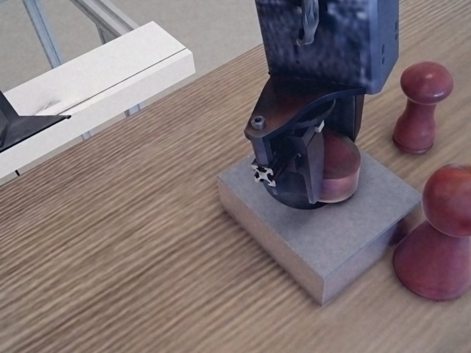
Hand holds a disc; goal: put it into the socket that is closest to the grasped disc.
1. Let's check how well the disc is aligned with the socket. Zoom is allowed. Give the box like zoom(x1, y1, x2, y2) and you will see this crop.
zoom(240, 90, 420, 270)
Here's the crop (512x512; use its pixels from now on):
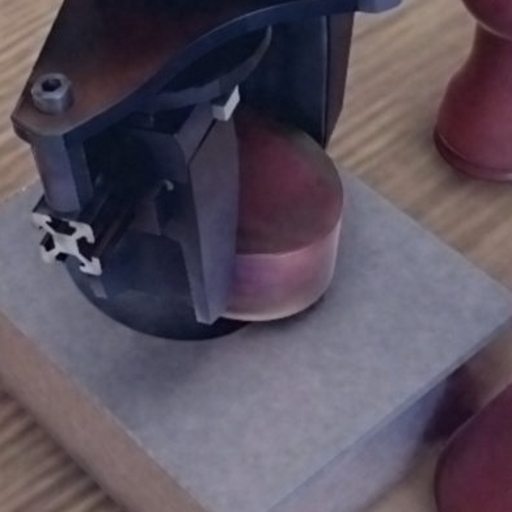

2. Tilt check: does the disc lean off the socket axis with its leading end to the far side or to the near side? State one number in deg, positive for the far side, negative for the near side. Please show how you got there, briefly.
Leading end at (230, 242)
10 mm back along its center line: (233, 205)
If it were straight, that would be at (233, 206)
The difference has a component of 0.8 px to the far side
At about 4.2 px/mm, that's 0.8 / 4.2 = 0.2 mm
Its tail end leans asin(0.2 / 10) = 1° that way, so its leading end points to the near side
So: -1

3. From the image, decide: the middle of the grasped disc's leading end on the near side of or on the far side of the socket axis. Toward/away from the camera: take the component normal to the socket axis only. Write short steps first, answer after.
Leading end at (230, 242), socket at (166, 252)
Gap along the axis ≈ 1.7 mm
Pushed straight in, it lands at (230, 247)
Its miss has a component of 7.6 px to the far side
Scale that way ≈ 4.17 px/mm
Offset = 7.6 / 4.17 = 1.8 mm
So: Far side

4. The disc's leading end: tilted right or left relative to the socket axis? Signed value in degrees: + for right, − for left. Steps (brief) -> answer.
Leading end at (230, 242)
10 mm back along its center line: (233, 205)
If it were straight, that would be at (233, 206)
The difference has a component of 0.2 px right
At about 5.66 px/mm, that's 0.2 / 5.66 = 0.0 mm
Its tail end leans asin(0.0 / 10) = 0° that way
So: 0
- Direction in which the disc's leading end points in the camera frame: [0.07, 0.65, 0.75]
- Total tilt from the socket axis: 1°
